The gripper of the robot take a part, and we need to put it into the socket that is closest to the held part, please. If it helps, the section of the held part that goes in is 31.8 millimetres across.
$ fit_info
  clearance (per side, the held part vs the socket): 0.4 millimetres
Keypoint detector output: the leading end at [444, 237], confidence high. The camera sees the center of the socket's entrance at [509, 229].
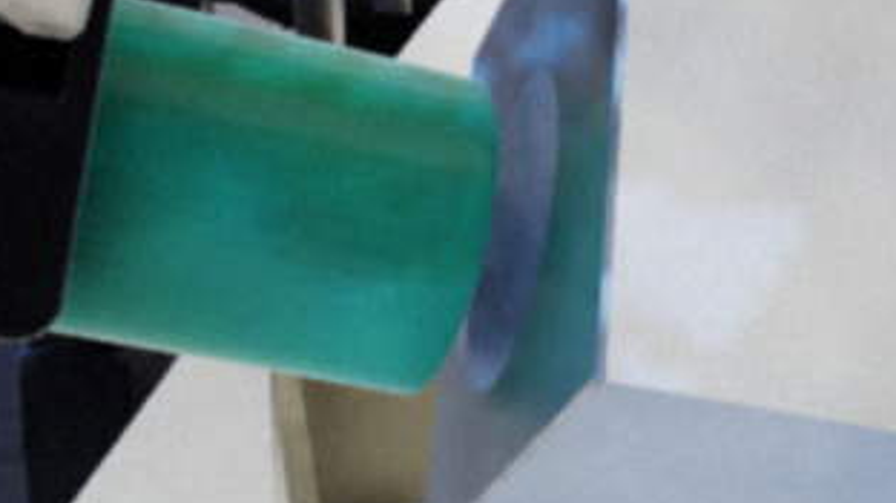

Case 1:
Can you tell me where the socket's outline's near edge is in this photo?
[546, 235]
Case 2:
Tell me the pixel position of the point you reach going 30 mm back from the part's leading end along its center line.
[141, 171]
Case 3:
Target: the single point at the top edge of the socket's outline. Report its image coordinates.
[540, 70]
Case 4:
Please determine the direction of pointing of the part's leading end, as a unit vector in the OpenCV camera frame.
[0.92, 0.21, 0.33]
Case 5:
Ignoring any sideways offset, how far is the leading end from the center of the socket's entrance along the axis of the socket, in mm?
7 mm
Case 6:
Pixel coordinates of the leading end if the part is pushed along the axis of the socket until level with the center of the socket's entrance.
[507, 249]
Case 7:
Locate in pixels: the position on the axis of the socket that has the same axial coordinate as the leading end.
[446, 217]
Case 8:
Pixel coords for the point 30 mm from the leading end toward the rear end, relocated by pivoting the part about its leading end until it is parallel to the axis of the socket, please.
[138, 178]
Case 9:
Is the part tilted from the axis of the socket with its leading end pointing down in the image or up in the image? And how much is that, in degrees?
Down, 1°
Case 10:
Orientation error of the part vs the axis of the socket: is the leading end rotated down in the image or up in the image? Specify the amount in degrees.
Down, 1°
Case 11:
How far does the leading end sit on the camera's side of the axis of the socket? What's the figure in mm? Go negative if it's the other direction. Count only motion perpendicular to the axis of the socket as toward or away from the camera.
1
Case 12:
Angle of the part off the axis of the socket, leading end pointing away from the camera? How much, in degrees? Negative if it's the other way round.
5
